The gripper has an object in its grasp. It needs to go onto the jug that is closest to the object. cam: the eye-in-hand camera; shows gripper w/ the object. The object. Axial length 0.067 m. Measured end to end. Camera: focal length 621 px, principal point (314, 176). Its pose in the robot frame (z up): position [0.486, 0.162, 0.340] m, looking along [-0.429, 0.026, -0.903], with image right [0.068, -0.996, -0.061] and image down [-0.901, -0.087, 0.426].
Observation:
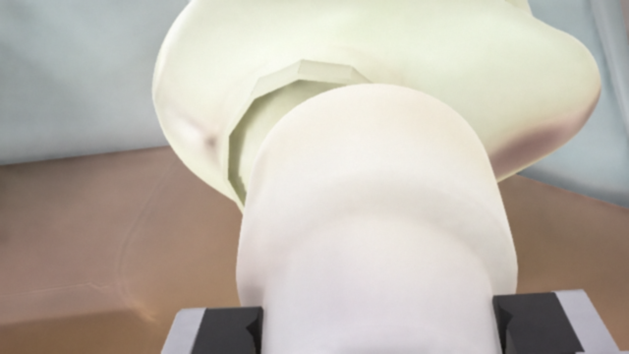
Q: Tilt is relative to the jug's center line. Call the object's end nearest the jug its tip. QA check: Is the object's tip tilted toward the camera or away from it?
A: The tip is tilted 5.9° toward the camera.

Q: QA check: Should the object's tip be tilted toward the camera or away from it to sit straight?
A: The tip should be tilted 5.9° away from the camera.

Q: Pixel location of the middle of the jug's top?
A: (315, 166)

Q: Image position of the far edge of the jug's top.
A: (313, 249)

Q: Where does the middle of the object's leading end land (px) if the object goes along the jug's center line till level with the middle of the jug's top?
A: (368, 165)

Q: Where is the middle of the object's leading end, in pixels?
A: (369, 191)

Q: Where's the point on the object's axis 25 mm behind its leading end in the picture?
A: (373, 255)

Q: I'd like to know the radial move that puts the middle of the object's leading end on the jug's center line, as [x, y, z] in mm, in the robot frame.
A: [-1.8, 13.9, 0.0]

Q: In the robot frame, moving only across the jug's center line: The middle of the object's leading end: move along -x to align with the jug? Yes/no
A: Yes

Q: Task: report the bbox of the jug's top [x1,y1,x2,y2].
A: [222, 74, 411, 247]

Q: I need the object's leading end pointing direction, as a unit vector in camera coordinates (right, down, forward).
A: [0.04, -0.52, 0.85]

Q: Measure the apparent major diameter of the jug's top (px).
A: 190

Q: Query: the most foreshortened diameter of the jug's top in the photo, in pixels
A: 172

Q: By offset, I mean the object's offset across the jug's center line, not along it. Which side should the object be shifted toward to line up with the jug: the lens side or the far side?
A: the far side

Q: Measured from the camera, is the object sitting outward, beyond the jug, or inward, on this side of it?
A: Inward

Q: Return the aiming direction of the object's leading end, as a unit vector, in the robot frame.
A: [0.10, 0.02, -0.99]

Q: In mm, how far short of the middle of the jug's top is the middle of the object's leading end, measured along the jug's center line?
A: 15.6 mm

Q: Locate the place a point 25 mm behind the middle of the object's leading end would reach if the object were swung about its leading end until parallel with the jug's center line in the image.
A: (371, 245)

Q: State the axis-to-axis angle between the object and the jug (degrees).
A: 6.0
